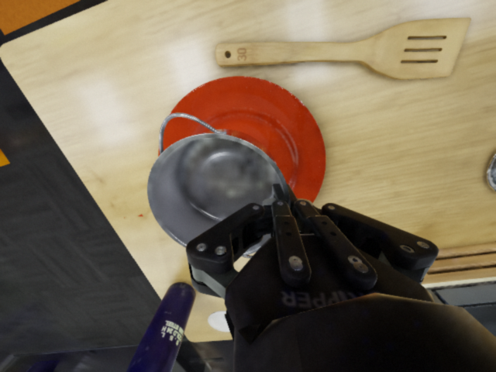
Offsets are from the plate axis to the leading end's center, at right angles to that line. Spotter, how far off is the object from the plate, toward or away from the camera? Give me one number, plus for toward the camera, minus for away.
+13.3 mm
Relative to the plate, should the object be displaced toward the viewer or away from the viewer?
Away from the viewer
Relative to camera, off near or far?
Near
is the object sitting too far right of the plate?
no
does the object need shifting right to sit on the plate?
yes
